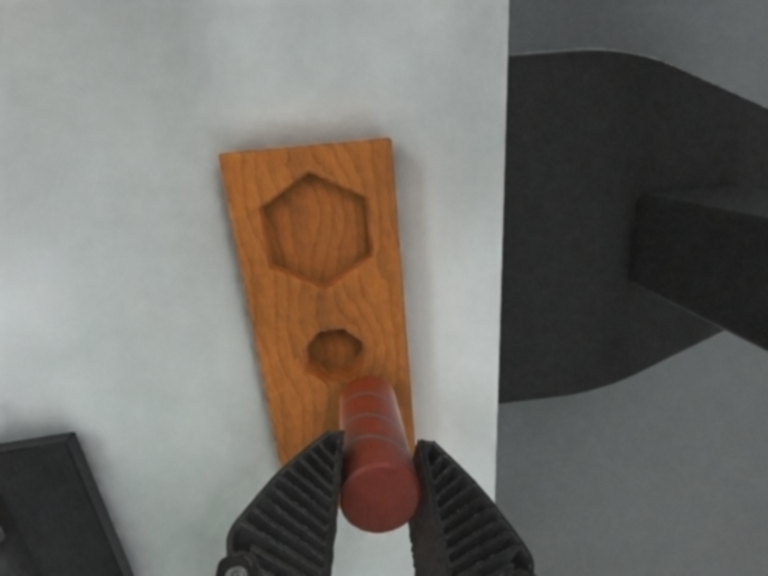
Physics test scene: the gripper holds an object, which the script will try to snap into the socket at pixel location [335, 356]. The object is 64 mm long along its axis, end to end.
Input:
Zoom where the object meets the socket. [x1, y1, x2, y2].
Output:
[150, 226, 500, 576]
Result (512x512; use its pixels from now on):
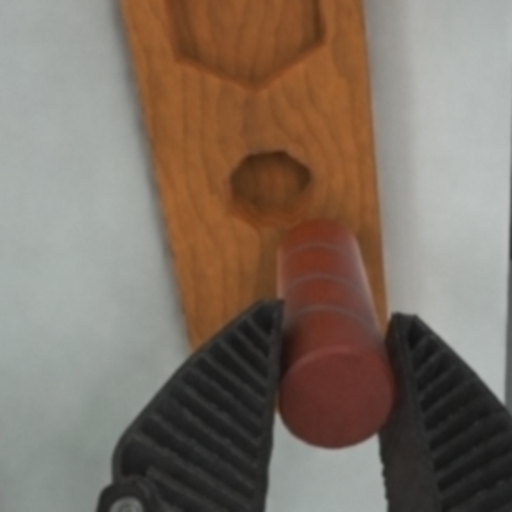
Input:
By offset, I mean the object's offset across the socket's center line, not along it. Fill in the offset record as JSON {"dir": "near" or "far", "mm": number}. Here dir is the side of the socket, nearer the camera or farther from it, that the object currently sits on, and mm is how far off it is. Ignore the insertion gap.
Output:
{"dir": "far", "mm": 15.8}
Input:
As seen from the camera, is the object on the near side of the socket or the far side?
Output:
far
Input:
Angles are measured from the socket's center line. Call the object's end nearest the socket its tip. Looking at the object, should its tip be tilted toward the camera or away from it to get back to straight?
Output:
toward
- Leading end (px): (318, 254)
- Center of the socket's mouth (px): (270, 191)
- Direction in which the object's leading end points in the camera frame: [-0.10, -0.21, 0.97]
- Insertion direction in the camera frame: [-0.11, -0.32, 0.94]
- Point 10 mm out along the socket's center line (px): (271, 207)
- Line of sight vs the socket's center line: 27.2°
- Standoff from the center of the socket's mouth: 12.6 mm
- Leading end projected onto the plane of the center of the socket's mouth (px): (315, 232)
